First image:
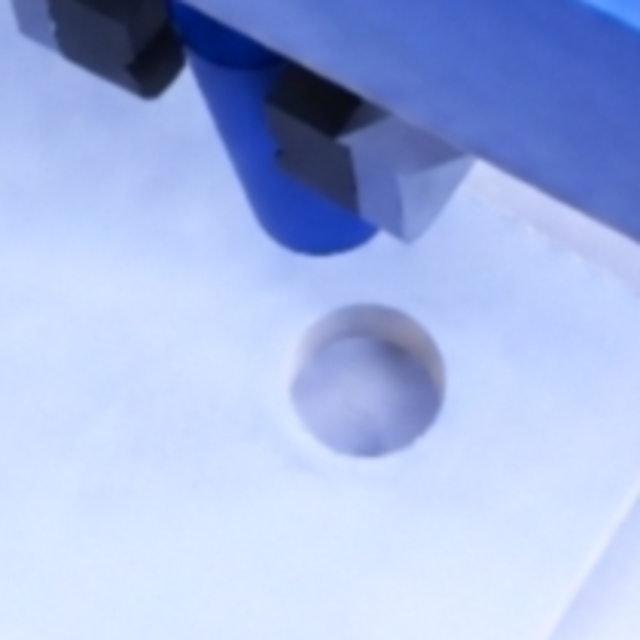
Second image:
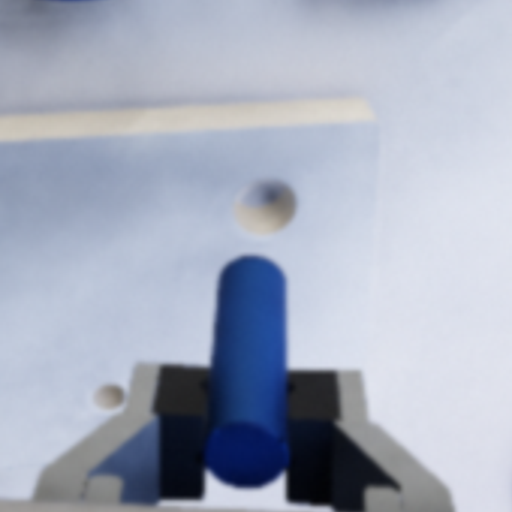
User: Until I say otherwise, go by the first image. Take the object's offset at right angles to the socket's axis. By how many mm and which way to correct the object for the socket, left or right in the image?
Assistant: 5.1 mm right
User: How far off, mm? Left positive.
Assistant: 5.1 mm
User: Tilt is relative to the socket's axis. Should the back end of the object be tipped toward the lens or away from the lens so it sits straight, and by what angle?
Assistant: Toward the lens, 4°
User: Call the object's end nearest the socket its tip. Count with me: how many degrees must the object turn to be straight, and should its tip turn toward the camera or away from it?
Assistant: 4 degrees, away from the camera.
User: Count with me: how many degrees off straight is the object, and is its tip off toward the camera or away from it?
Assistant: 4 degrees, toward the camera.
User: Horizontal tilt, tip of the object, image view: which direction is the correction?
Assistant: Left
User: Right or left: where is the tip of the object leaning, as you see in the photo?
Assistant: right
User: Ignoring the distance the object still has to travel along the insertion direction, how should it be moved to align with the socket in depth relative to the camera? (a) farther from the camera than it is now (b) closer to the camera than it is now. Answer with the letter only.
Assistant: b
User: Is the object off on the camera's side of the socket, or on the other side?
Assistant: the other side
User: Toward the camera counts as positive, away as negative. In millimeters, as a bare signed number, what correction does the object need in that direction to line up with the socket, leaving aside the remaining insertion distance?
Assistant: 9.9
